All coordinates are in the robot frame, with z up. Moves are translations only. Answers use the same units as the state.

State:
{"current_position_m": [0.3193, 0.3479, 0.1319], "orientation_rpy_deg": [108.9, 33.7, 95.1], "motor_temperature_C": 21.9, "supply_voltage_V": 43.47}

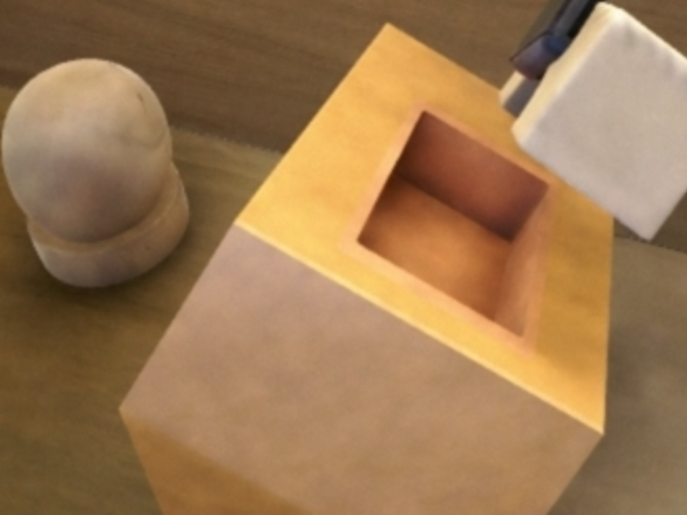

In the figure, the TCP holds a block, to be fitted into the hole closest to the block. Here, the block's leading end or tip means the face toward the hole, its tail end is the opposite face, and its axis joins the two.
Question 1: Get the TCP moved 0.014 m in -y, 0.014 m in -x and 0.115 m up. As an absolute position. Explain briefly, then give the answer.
Now at [0.3193, 0.3479, 0.1319]
Move by [-0.0140, -0.0140, 0.1150]
x: 0.3193 - 0.0140 = 0.3053
y: 0.3479 - 0.0140 = 0.3339
z: 0.1319 + 0.1150 = 0.2469
So: [0.3053, 0.3339, 0.2469]
